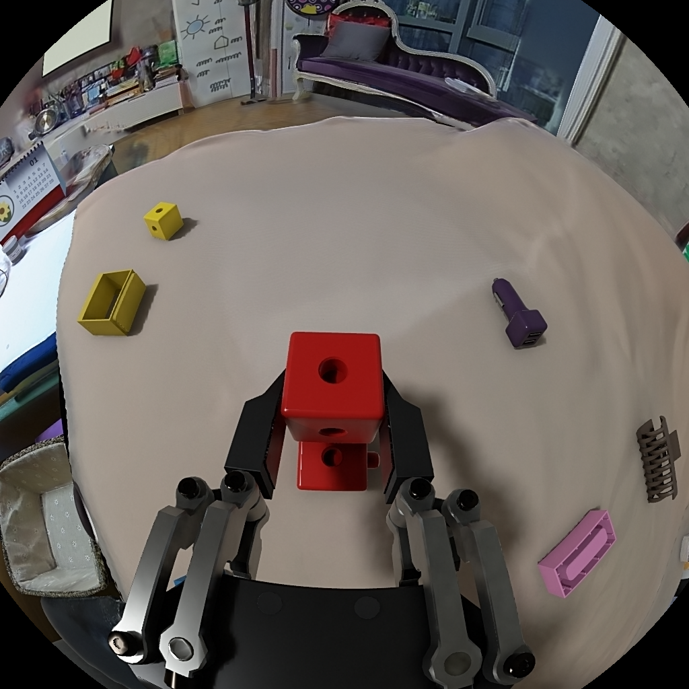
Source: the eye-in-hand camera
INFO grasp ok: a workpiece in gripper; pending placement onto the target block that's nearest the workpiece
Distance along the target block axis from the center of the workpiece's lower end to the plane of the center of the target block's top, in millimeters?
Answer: Can't tell exactly when looking along the axis: probably 14 to 30 mm. A look from the side would settle it.
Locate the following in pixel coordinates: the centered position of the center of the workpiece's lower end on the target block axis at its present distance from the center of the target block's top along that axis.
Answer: (333, 413)
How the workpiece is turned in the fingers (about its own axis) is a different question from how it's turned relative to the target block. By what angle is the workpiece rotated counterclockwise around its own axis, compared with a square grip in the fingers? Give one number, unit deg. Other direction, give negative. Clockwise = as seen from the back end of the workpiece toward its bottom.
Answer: 1
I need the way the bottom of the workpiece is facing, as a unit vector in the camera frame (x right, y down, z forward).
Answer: [-0.03, 0.57, 0.82]
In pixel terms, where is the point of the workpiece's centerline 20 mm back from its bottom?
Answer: (333, 388)
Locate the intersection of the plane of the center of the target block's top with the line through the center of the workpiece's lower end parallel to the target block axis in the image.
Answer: (333, 417)
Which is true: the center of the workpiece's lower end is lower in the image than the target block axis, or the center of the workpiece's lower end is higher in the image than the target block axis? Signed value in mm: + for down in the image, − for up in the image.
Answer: -3.1
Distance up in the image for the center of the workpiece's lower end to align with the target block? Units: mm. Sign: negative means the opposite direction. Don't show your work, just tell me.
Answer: -3.1
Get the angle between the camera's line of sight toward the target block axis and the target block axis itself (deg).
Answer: 13
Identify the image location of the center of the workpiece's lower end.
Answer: (333, 407)
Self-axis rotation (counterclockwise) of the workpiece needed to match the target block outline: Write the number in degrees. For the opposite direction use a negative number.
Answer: 0
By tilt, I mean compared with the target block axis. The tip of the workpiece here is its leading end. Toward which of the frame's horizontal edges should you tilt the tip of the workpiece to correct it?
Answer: Toward the top edge
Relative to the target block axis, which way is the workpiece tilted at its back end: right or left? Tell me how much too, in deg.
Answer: 0 deg
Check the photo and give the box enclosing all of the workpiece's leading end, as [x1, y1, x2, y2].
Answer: [293, 373, 372, 444]
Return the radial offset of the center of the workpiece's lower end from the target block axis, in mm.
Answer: 3.1
